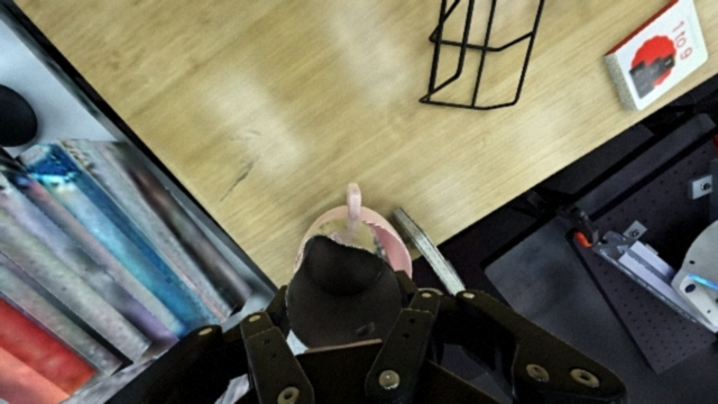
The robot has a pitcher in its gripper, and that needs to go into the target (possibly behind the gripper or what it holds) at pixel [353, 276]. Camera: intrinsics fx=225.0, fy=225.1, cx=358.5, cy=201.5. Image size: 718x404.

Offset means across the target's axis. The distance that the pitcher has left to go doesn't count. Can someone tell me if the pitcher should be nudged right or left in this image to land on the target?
It should be nudged right.
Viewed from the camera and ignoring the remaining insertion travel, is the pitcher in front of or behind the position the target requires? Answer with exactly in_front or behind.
in_front
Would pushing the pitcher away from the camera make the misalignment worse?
No
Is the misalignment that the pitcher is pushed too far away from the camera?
No
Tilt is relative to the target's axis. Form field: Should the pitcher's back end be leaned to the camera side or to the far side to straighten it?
The back end should be leaned 11° to the far side.
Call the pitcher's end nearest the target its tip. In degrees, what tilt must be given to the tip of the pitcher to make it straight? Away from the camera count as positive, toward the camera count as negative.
-11°
